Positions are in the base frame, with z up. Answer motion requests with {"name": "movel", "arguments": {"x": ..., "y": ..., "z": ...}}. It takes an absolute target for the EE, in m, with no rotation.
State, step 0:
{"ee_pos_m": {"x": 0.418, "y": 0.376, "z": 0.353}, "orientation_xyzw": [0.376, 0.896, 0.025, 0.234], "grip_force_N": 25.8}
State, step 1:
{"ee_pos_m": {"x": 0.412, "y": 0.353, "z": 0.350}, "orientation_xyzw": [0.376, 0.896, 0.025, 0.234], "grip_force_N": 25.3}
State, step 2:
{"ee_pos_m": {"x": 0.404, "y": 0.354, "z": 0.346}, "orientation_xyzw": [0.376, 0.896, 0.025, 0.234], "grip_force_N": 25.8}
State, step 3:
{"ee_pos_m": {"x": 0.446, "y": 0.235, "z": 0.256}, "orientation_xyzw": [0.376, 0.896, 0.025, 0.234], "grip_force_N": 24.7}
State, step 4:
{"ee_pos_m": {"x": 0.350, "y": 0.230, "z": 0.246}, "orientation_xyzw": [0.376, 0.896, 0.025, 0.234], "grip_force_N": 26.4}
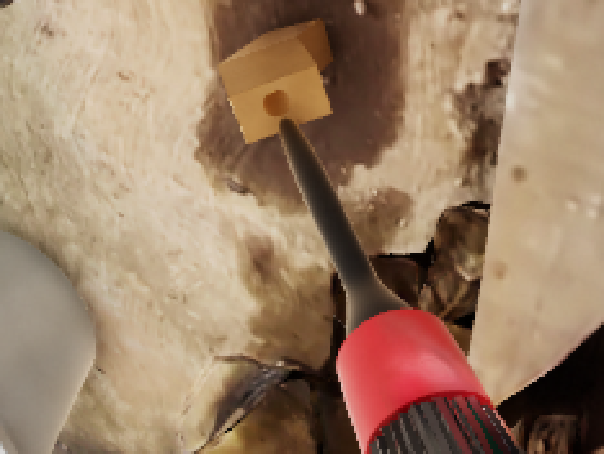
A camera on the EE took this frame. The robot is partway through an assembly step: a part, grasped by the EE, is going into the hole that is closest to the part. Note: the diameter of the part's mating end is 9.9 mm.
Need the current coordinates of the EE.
{"x": 0.350, "y": 0.230, "z": 0.246}
